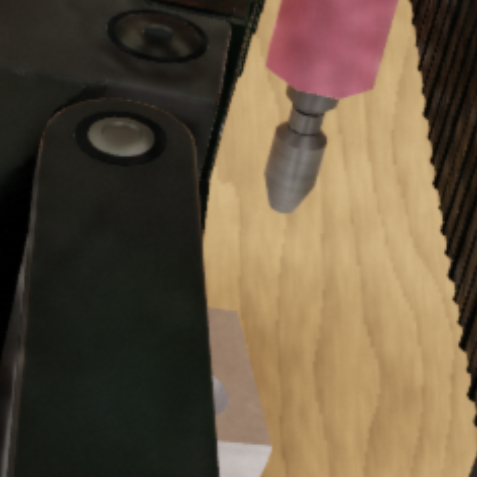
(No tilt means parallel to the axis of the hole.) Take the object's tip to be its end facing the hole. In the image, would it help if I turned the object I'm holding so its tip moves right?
No

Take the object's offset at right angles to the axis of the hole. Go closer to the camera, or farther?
Farther.

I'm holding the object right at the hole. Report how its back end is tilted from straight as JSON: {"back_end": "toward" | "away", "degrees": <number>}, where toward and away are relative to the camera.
{"back_end": "toward", "degrees": 2}

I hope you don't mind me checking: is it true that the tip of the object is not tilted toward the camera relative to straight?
Yes
